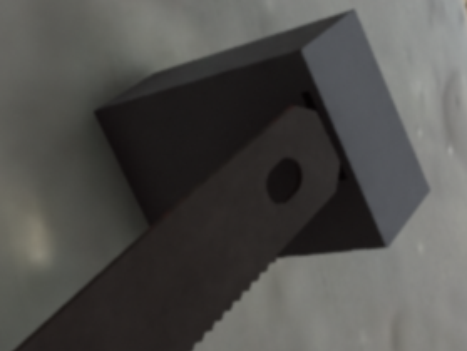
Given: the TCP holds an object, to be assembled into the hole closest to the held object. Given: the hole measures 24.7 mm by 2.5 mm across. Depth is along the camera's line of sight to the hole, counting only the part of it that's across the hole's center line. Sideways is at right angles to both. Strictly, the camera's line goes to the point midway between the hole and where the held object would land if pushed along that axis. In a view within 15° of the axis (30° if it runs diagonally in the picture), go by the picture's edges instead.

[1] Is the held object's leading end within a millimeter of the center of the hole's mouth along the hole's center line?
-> no
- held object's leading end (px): (325, 137)
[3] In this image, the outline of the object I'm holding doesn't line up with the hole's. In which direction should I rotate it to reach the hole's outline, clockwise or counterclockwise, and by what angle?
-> Counterclockwise, 3.8°.
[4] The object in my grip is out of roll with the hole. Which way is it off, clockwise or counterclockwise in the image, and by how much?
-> Clockwise, by 3.8°.
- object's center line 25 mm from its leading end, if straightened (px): (270, 190)
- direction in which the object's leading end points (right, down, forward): [0.63, -0.51, 0.58]
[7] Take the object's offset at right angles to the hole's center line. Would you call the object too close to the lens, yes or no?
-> Yes
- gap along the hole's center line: 14 mm
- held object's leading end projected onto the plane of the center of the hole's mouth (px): (351, 112)
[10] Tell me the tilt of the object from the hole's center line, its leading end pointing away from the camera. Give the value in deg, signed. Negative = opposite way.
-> -12.5
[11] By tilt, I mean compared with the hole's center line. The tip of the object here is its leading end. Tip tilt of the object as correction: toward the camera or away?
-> As correction, the tip should be tilted 12.5° away from the camera.
